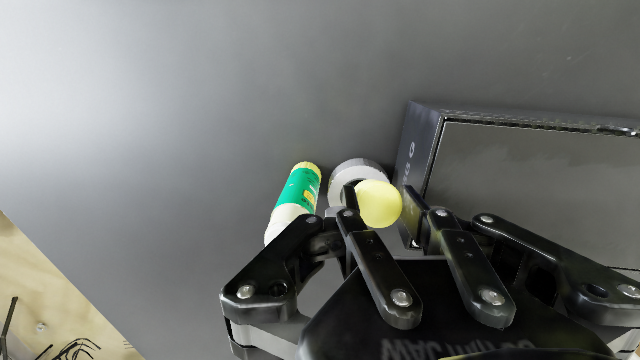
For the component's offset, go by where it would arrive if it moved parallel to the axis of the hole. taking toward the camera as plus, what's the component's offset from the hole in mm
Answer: +16 mm
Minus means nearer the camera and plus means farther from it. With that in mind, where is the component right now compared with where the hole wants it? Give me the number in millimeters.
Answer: -16 mm
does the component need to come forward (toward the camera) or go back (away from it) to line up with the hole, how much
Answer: back, 16 mm
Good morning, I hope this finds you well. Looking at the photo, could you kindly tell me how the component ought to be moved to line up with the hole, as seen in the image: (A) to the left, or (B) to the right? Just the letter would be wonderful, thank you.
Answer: A
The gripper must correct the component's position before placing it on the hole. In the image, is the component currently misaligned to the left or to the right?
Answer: To the right
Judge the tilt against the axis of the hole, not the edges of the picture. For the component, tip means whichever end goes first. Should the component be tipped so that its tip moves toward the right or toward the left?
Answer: Its tip should move toward the right.
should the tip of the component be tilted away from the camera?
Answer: no
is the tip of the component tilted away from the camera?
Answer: yes
